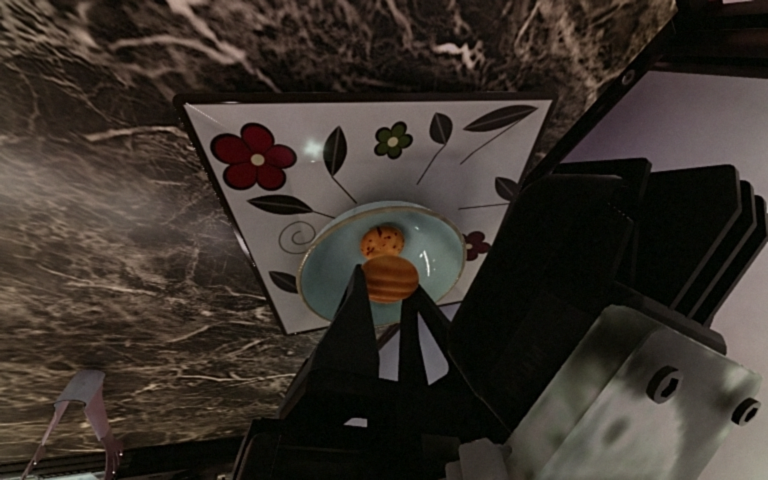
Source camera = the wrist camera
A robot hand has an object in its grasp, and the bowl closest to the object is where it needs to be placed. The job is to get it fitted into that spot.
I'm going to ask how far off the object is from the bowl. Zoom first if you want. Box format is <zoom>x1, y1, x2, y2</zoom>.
<zoom>190, 110, 500, 420</zoom>
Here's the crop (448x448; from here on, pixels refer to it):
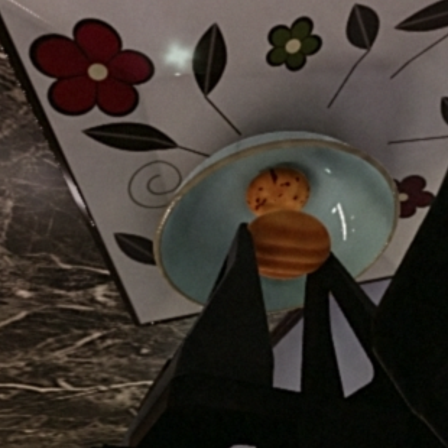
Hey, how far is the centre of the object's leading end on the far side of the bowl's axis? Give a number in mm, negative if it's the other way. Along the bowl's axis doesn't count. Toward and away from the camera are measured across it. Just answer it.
-18
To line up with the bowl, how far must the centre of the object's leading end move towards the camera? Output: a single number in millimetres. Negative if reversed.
-18
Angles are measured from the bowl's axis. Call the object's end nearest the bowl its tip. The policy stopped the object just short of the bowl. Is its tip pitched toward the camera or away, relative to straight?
Its tip is pitched away from the camera.
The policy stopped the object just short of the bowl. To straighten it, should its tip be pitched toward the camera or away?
Its tip should be pitched toward the camera.
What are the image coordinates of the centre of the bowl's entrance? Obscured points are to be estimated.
(283, 246)
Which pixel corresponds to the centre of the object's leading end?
(285, 240)
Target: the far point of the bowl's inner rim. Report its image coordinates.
(302, 304)
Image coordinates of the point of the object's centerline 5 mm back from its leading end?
(285, 249)
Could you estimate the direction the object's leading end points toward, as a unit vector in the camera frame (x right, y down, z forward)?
[-0.03, -0.62, 0.78]
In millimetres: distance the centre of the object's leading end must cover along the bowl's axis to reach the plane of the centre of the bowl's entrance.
12 mm
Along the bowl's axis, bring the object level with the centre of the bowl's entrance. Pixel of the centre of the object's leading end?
(279, 222)
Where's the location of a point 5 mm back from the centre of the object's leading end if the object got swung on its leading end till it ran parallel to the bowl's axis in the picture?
(287, 249)
